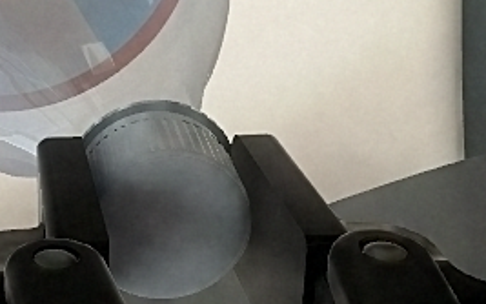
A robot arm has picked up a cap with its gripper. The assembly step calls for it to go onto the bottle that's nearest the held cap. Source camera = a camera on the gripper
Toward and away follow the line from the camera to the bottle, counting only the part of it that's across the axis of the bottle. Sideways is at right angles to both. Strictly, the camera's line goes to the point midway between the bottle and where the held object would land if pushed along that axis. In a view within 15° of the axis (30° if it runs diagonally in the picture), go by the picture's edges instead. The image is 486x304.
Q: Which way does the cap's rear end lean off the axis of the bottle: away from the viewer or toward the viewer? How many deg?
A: Toward, 22 deg
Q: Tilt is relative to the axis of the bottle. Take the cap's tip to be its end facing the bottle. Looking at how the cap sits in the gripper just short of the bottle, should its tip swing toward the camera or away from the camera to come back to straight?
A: Its tip should swing 22° toward the camera.
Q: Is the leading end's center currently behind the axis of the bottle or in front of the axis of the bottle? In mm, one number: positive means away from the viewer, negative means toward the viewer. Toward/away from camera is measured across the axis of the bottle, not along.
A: -0.1
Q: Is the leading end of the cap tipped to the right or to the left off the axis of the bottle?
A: Right
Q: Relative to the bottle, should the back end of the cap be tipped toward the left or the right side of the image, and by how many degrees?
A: Toward the right side, 6 degrees
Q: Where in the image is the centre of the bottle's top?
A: [136, 151]
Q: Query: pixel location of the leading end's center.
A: [150, 174]
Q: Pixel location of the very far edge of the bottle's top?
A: [158, 189]
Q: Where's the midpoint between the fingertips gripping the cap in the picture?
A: [152, 190]
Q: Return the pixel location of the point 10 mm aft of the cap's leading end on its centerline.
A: [161, 207]
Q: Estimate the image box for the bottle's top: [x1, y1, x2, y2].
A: [70, 97, 201, 202]
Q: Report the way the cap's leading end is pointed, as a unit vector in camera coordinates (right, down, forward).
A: [-0.04, -0.36, 0.93]
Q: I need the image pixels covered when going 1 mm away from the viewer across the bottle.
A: 3.8
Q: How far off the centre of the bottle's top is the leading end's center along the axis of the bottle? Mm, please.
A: 5.7 mm
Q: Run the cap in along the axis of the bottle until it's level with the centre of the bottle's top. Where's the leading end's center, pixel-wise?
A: [137, 150]
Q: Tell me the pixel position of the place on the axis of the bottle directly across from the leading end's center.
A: [150, 175]
